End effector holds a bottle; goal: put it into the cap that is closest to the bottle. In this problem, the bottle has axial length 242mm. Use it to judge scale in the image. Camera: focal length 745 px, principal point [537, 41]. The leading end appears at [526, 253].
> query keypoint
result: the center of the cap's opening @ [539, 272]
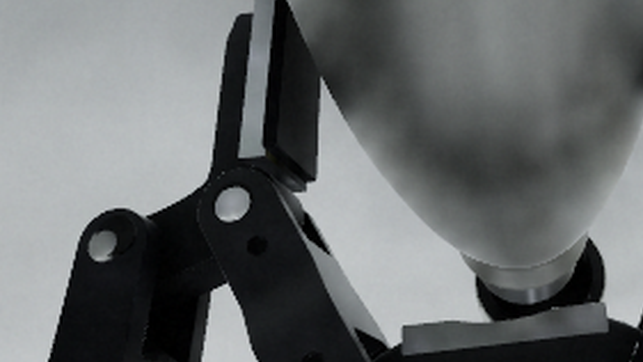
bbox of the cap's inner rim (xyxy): [488, 226, 591, 322]
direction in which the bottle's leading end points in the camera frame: [0.05, 0.65, 0.76]
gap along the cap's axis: 8.9 mm
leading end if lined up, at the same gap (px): [538, 258]
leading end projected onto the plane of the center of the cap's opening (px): [527, 267]
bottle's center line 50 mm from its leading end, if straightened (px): [514, 158]

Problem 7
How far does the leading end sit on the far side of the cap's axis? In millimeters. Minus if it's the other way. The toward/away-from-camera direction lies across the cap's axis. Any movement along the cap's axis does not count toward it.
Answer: +2.2

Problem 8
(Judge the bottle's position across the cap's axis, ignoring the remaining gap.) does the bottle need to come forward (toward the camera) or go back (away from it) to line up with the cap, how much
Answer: forward, 2.2 mm

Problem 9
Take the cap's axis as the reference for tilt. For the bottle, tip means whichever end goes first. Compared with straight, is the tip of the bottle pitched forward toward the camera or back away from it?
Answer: The tip is pitched back away from the camera.

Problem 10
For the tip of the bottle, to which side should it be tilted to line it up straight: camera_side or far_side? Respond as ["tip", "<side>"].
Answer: ["tip", "camera_side"]
